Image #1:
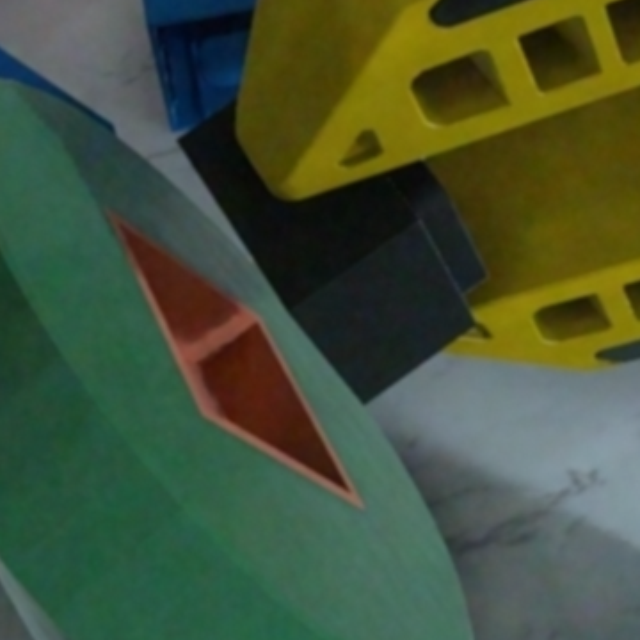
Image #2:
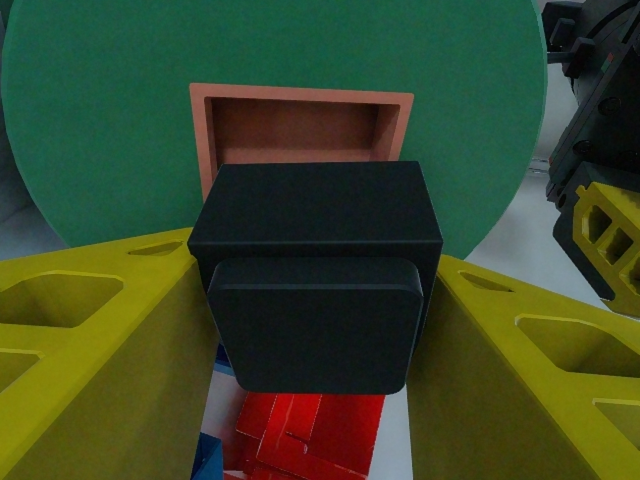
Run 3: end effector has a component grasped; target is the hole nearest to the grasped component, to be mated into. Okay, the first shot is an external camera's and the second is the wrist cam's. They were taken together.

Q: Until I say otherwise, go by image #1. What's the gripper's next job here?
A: Tilt the component's tail end 5° toward the top of the picture and 9° nearer to the camera, pivoting on its leading end. Turn it 8° clockwise, as seen from its tail end. Shift the component 5.3 mm toward the bottom of the picture. Then push it straight in.
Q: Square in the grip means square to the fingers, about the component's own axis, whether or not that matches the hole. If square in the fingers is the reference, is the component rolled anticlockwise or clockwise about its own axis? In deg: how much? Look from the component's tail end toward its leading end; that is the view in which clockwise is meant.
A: 7° anticlockwise
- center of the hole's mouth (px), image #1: (235, 358)
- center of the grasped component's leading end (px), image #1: (271, 275)
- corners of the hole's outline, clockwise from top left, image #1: (117, 221), (257, 320), (352, 494), (206, 408)
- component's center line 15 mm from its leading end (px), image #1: (363, 210)
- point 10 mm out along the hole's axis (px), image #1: (292, 310)
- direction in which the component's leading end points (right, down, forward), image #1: [-0.82, 0.57, -0.07]
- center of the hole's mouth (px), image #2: (300, 185)
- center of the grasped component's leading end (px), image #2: (322, 236)
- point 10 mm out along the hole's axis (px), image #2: (306, 215)
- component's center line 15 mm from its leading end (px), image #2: (319, 299)
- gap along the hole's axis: 10.8 mm
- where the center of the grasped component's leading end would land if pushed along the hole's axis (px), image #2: (314, 203)
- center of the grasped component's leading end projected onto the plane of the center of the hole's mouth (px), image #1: (210, 327)
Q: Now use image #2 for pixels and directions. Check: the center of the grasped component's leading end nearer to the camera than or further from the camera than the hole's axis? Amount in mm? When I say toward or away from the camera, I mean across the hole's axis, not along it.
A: 4.9 mm further
